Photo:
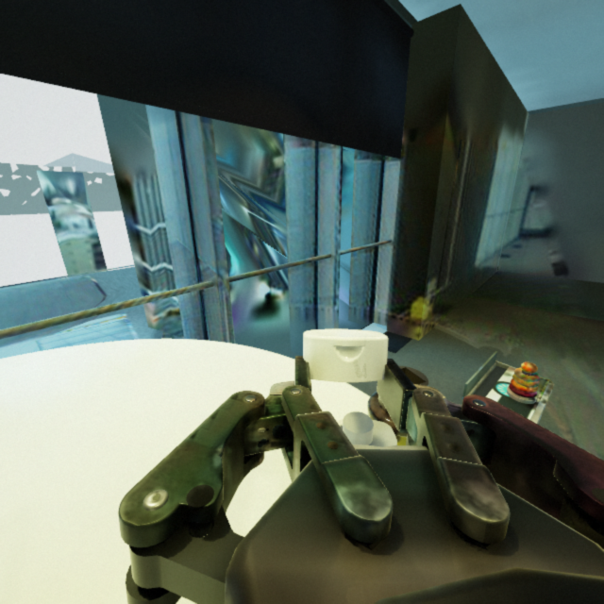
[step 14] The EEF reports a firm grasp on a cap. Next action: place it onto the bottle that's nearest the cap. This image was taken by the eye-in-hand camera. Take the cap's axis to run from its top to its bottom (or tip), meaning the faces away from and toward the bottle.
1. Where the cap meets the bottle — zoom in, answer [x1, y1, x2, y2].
[250, 310, 410, 470]
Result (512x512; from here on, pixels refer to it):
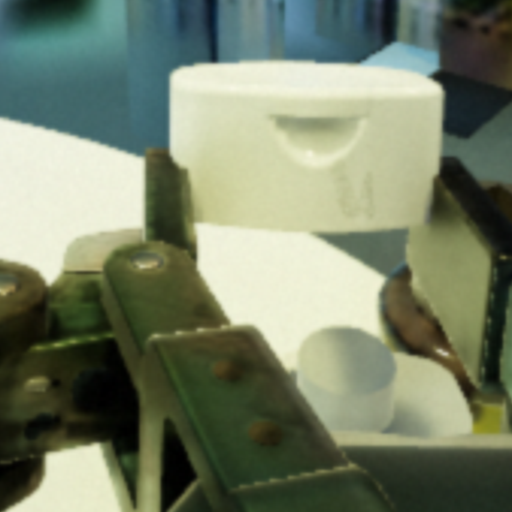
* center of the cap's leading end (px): [300, 205]
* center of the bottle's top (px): [346, 358]
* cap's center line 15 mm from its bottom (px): [302, 121]
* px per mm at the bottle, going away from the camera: 3.8
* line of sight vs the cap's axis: 73 degrees
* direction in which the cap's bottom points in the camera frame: [-0.02, 1.00, 0.06]
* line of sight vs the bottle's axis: 49 degrees
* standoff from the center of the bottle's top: 32.4 mm
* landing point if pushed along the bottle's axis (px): [297, 354]
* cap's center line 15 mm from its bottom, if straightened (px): [301, 129]
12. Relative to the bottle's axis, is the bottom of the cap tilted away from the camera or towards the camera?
towards
